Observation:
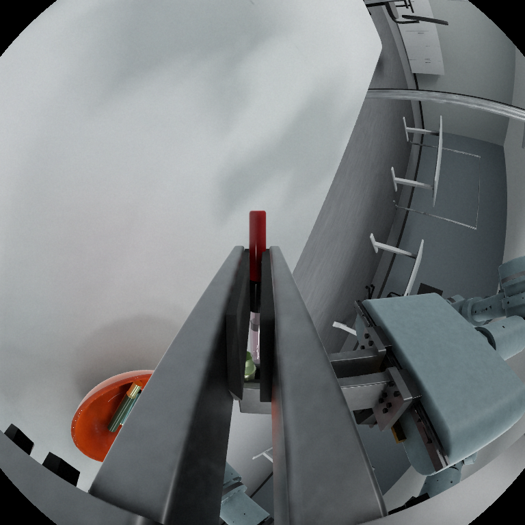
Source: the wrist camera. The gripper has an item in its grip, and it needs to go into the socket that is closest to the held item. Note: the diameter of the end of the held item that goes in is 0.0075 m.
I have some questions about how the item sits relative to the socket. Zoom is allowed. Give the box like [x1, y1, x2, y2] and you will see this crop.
[210, 300, 330, 420]
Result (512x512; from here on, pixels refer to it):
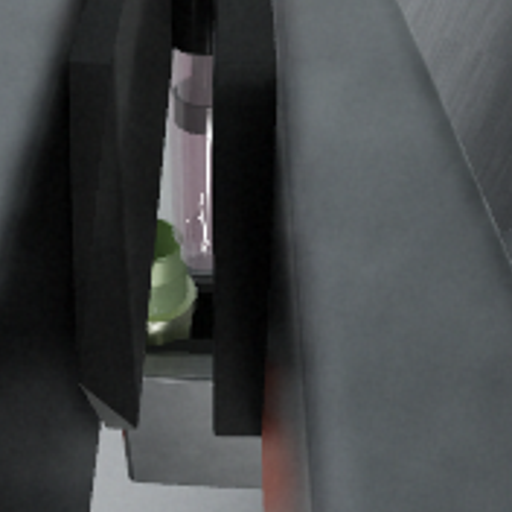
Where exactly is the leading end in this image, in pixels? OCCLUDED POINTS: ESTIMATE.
[205, 254]
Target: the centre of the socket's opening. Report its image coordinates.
[151, 239]
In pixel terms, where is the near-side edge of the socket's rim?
[151, 260]
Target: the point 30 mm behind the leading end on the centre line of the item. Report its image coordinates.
[203, 32]
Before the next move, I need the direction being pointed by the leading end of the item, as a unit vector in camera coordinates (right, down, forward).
[0.00, 0.95, 0.31]
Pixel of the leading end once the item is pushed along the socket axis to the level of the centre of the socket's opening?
[205, 286]
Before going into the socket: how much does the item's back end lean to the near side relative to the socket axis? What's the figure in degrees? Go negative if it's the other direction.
-5
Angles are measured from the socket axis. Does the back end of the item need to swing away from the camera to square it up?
No
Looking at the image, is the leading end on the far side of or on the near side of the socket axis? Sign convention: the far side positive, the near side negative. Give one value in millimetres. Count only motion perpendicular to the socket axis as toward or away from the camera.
-8.2
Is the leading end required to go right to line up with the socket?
no
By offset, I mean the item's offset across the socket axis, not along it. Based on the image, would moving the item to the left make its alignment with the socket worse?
No
